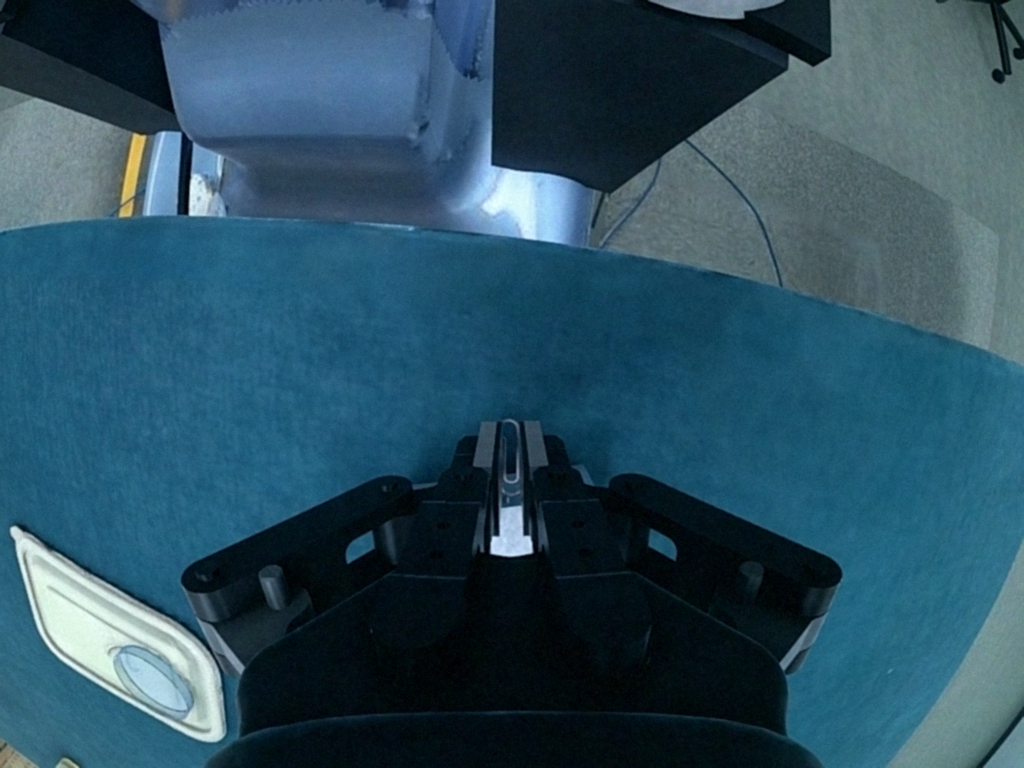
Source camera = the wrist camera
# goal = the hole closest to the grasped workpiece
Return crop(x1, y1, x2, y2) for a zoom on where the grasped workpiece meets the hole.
crop(440, 390, 590, 540)
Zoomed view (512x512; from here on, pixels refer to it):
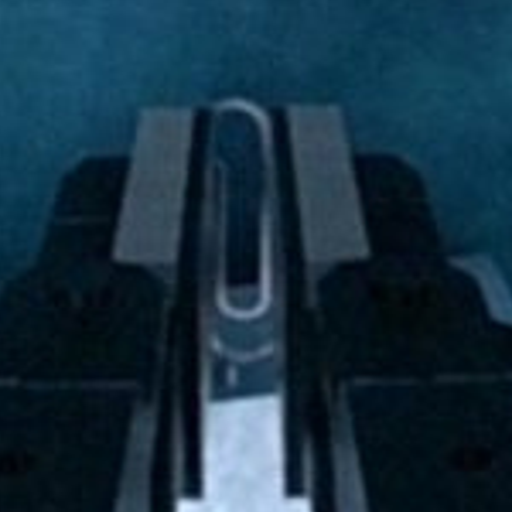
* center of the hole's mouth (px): x=172, y=381
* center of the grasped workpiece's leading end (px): x=243, y=360
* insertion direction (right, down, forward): [0.11, 0.97, 0.20]
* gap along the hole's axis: 2.3 mm
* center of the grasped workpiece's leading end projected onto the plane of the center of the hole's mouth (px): x=246, y=380

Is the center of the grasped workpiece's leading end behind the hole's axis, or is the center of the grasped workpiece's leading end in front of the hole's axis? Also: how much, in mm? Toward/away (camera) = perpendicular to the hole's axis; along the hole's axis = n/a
in front, 2.2 mm

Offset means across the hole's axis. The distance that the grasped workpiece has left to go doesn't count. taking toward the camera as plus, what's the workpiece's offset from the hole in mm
+2.2 mm

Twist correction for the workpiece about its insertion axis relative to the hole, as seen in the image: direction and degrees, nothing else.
counterclockwise 10°

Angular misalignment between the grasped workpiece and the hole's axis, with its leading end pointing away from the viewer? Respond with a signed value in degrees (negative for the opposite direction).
-1

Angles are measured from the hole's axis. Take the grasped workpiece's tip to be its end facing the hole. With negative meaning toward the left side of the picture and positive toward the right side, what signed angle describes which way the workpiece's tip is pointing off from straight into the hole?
-6°

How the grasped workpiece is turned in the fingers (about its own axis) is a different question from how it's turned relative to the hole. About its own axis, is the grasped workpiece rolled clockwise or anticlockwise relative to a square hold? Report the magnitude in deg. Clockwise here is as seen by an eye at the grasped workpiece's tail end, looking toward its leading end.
clockwise, 7 degrees
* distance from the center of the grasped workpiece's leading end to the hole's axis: 7.9 mm
